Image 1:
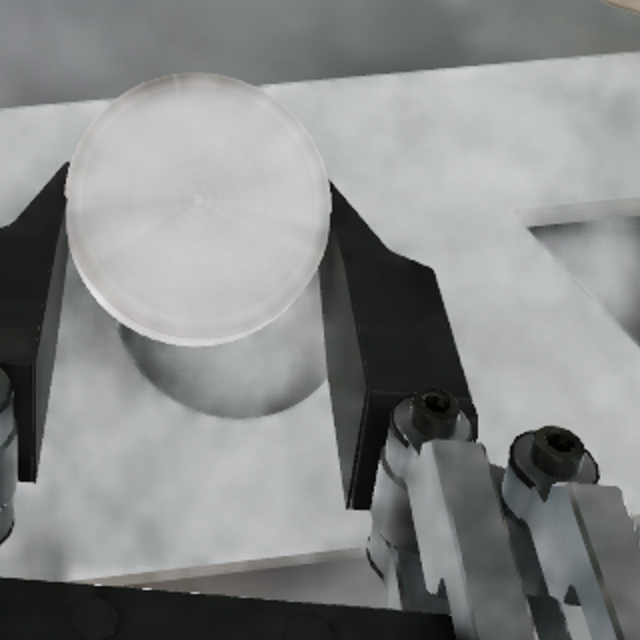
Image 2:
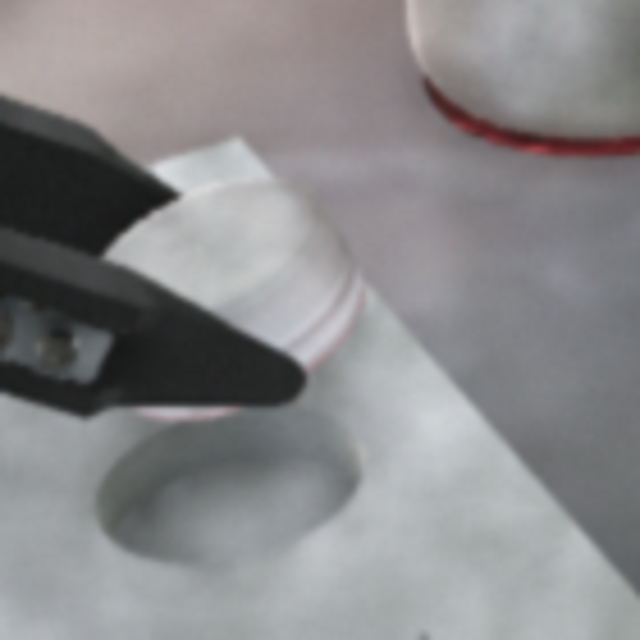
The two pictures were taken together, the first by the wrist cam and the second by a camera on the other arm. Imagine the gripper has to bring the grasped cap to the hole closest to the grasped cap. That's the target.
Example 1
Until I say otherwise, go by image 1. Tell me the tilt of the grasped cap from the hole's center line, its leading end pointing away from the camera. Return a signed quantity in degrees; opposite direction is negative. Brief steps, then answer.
If it were straight, the grasped cap would be seen about 22° from end-on
It's seen about 8° from end-on
Its upper end leans 22 - 8 = 14° toward the camera, so its leading end points away from the camera
Answer: +14
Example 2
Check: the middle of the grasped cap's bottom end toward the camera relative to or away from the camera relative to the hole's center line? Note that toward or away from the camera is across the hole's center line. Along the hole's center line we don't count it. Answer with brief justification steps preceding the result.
Image 1: leading end at (192,215), hole at (231,295)
Image 2: leading end at (243,336), hole at (230,481)
Let g be the gap along the axis, d the offset away from image 1's camera, and s the offset to the right in image 1
s ≈ -10.4 mm
In image 1 it looks 9.8 mm out along the axis: 0.32 g + 0.95 d + 0.07 s = 9.8
In image 2 it looks 22.8 mm out along the axis: 0.82 g - 0.1 d - 0.56 s = 22.8
Solving: g = 21.2 mm, d = 3.9 mm
Answer: Away
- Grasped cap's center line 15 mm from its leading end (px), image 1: (197,202)
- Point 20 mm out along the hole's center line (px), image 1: (245,258)
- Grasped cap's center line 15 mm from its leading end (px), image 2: (209,266)
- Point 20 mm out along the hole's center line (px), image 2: (213,380)
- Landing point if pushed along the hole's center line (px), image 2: (260,441)
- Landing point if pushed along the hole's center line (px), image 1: (183,256)
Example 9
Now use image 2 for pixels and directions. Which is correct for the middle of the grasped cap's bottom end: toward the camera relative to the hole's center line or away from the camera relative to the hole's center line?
Away
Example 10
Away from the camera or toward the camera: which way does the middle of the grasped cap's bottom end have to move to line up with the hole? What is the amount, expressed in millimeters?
Toward, 9.6 mm
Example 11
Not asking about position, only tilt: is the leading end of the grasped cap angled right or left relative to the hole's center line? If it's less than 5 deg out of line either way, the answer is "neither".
Right
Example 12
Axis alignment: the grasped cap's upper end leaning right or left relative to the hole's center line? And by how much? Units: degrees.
Left, 13 deg
